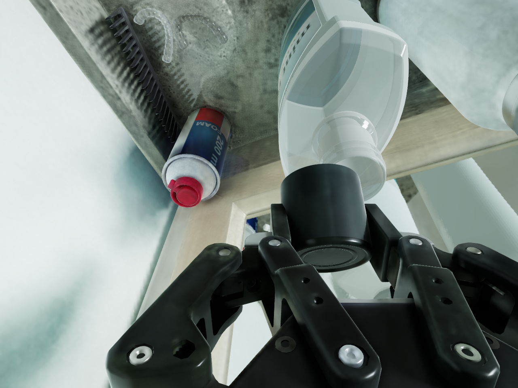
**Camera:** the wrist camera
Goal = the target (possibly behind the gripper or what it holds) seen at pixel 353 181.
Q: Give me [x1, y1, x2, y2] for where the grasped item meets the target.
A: [180, 110, 410, 340]
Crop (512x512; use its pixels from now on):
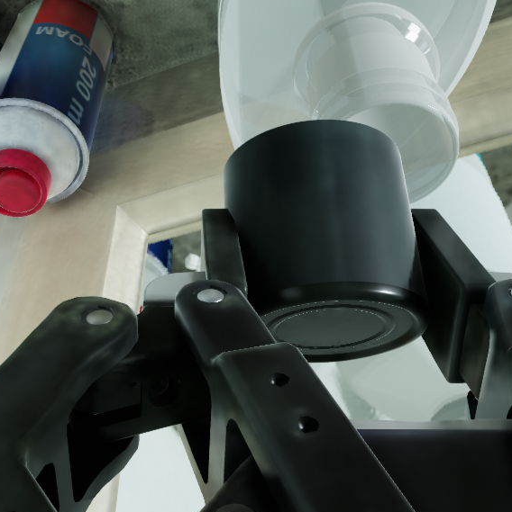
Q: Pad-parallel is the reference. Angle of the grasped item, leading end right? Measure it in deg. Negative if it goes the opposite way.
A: 0.1
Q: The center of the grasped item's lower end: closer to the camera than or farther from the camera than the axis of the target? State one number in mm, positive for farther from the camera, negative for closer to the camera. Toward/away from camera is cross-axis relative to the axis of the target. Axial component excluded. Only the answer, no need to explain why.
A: -8.0
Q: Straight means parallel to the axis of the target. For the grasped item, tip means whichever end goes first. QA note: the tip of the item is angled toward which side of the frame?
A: Right
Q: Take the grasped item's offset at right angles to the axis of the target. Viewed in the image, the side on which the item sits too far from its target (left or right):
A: Left
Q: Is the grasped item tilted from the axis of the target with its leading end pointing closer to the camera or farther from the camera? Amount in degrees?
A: closer, 19.0°
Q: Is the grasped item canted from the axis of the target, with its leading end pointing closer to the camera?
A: yes
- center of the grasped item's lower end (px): [310, 170]
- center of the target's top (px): [387, 158]
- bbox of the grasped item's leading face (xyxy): [222, 118, 400, 212]
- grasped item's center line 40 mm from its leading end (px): [329, 330]
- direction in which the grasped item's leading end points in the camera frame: [0.00, -0.85, 0.52]
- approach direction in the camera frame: [0.05, -0.64, 0.77]
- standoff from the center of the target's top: 8.1 mm
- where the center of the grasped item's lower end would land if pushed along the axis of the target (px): [307, 149]
